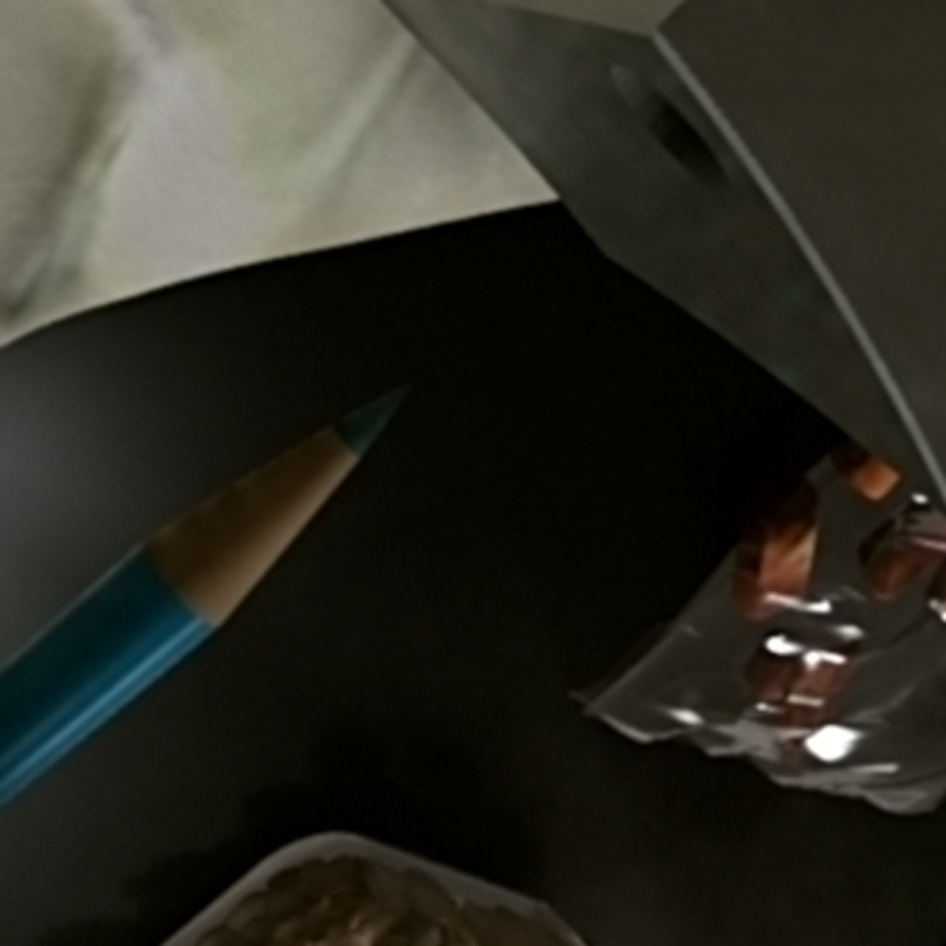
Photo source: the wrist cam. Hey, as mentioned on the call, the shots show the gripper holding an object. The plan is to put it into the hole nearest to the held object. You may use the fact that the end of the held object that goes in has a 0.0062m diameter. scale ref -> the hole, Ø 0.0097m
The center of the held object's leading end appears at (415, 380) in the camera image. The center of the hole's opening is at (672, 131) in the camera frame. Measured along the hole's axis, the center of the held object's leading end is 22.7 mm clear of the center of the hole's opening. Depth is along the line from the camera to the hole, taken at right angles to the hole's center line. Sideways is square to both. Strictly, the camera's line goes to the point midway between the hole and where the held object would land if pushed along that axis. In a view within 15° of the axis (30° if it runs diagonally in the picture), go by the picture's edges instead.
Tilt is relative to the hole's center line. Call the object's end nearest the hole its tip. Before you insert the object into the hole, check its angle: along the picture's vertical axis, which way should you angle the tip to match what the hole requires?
Up

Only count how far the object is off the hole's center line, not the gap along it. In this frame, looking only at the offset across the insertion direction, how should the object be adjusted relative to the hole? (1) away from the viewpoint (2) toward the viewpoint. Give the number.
2

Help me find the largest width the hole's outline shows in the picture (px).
177 px

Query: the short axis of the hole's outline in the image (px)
36 px

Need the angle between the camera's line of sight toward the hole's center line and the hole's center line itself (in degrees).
76°

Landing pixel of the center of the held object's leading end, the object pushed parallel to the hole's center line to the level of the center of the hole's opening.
(672, 140)
